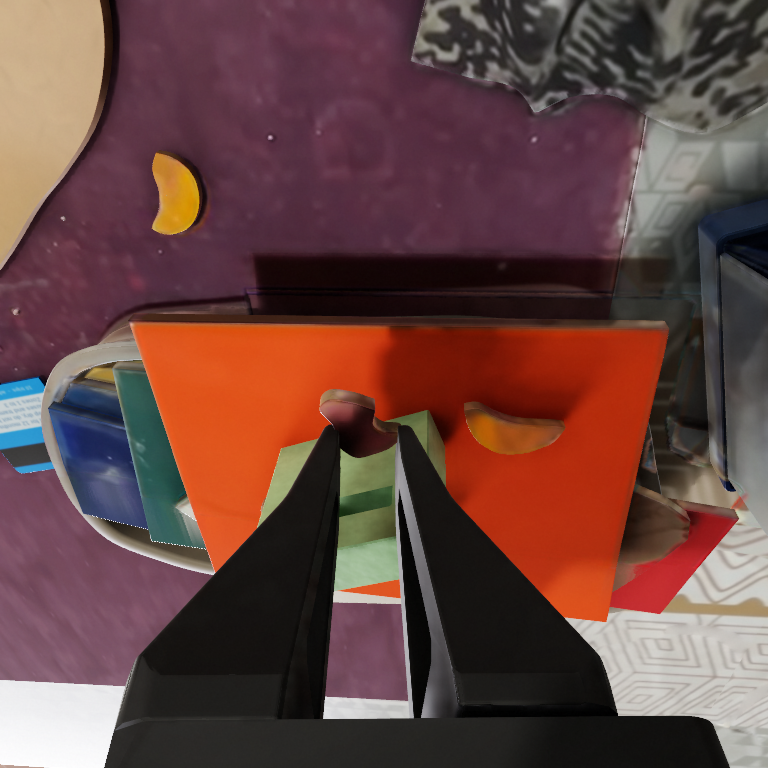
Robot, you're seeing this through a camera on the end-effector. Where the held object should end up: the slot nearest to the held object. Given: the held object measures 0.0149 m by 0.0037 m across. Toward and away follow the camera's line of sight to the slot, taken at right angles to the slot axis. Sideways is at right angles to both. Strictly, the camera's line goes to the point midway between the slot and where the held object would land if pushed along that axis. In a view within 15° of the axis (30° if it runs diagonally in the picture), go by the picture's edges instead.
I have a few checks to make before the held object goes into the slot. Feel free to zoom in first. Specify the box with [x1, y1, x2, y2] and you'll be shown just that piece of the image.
[200, 310, 530, 640]
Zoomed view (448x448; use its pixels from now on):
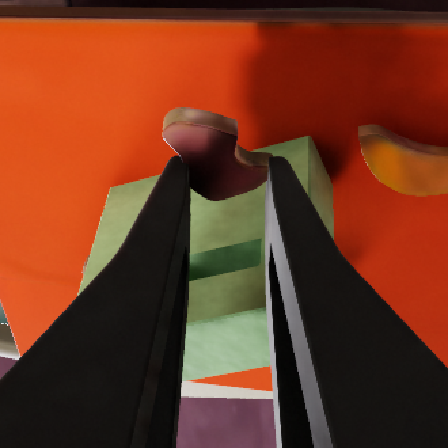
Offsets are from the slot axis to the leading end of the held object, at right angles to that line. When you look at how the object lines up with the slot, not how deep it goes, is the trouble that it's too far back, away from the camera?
No
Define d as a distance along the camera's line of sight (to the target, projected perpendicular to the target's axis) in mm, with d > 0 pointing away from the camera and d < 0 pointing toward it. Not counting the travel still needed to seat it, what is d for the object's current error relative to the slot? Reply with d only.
-10
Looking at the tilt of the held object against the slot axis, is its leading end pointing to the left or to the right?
right
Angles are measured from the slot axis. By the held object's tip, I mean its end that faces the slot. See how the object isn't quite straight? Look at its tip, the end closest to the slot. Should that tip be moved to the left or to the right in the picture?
Left
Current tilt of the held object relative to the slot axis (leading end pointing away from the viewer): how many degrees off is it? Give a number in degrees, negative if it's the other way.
+6
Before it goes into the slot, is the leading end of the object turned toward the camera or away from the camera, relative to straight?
away
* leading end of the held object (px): (243, 186)
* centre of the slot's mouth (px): (217, 261)
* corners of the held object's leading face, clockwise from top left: (214, 189), (273, 167), (274, 183), (214, 205)
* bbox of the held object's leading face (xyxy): [214, 167, 274, 205]
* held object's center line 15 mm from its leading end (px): (199, 137)
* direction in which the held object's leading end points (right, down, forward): [0.49, 0.61, 0.63]
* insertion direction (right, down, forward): [0.37, 0.76, 0.53]
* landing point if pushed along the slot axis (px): (284, 263)
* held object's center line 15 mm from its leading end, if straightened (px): (210, 123)
